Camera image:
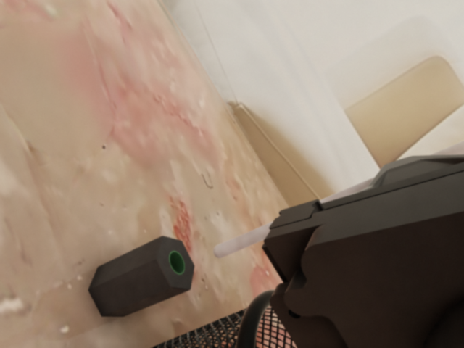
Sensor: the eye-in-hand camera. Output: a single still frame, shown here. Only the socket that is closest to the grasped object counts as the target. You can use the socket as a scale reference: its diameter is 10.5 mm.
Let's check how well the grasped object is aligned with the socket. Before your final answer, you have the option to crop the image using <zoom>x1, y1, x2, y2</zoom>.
<zoom>150, 180, 270, 300</zoom>
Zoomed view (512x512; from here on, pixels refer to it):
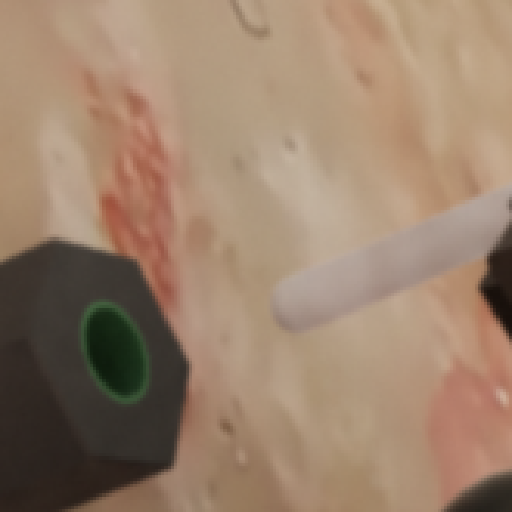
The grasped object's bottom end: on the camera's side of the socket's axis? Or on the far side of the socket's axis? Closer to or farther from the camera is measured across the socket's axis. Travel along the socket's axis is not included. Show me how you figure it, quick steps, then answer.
Leading end at [275, 313], socket at [115, 351]
Gap along the axis ≈ 19.1 mm
Pushed straight in, it lands at [138, 372]
Its miss has a component of 13.2 px away from the camera
Scale that way ≈ 5.03 px/mm
Offset = 13.2 / 5.03 = 2.6 mm
Answer: Far side
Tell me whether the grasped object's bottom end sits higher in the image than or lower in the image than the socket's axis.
Lower
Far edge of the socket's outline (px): [139, 341]
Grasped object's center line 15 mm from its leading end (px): [390, 265]
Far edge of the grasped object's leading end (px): [286, 309]
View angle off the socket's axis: 56 deg
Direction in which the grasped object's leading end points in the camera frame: [-0.83, 0.42, 0.38]
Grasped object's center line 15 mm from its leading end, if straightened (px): [390, 264]
